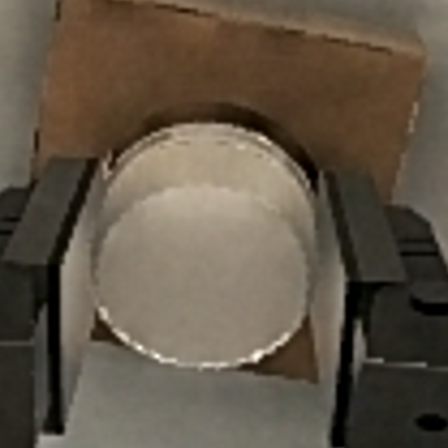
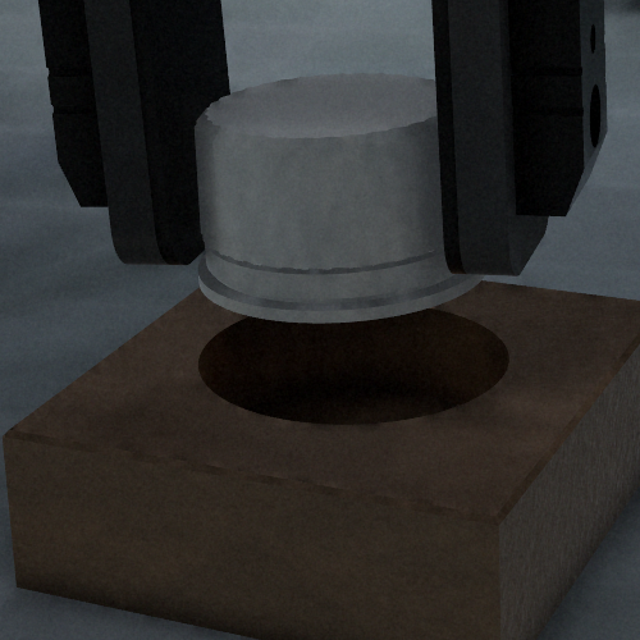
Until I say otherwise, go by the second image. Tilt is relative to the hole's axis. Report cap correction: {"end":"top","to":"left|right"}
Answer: {"end":"top","to":"right"}
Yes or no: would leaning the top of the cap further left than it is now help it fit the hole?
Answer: no
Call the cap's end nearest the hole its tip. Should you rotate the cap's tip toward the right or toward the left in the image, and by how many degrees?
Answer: Toward the left, 2°
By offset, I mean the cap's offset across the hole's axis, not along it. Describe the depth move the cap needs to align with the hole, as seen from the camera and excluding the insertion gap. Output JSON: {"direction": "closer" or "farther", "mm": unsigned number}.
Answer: {"direction": "farther", "mm": 1}
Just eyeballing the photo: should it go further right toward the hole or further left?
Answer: It should go further right.
